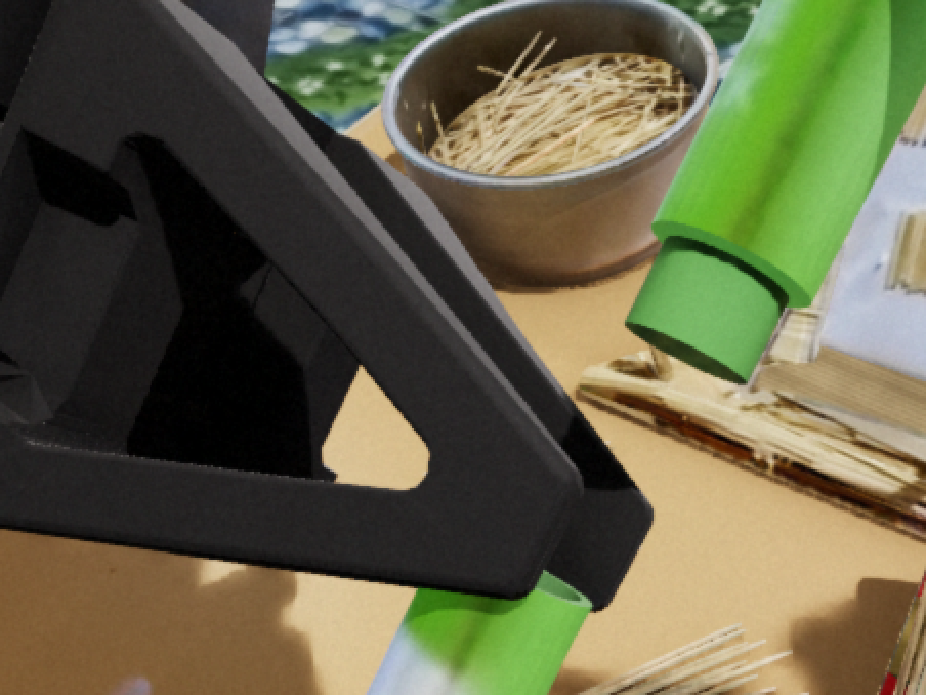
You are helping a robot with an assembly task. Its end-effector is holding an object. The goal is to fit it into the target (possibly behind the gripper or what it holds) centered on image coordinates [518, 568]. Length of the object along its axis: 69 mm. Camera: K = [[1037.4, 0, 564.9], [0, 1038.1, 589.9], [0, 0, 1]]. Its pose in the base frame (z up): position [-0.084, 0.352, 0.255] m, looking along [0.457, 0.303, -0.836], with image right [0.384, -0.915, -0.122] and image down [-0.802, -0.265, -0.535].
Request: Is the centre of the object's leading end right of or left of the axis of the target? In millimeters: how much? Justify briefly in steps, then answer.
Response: Leading end at (685, 354), target at (518, 568)
Gap along the axis ≈ 29.3 mm
Pushed straight in, it lands at (563, 596)
Its miss has a component of 52.0 px right
Scale that way ≈ 8.86 px/mm
Offset = 52.0 / 8.86 = 5.9 mm
=> right, 5.9 mm

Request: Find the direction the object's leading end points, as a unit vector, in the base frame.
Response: [-0.83, 0.21, -0.52]

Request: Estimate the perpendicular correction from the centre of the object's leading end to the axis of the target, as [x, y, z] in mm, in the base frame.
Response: [2.4, 6.7, -1.0]

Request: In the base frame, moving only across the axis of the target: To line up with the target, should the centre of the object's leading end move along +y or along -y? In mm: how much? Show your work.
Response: Move right ≈ -5.9 mm, along [0.00, -0.93, -0.37]
Move farther from the camera ≈ 4.1 mm, along [0.57, 0.30, -0.77]
y: -5.9 × -0.93 + 4.1 × 0.3 = 6.7 mm
=> +y, 6.7 mm
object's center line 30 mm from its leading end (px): (818, 91)
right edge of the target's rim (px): (581, 600)
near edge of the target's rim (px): (512, 576)
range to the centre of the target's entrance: 11.9 cm
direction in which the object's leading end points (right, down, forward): [-0.45, 0.89, 0.12]
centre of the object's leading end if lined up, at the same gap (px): (635, 334)
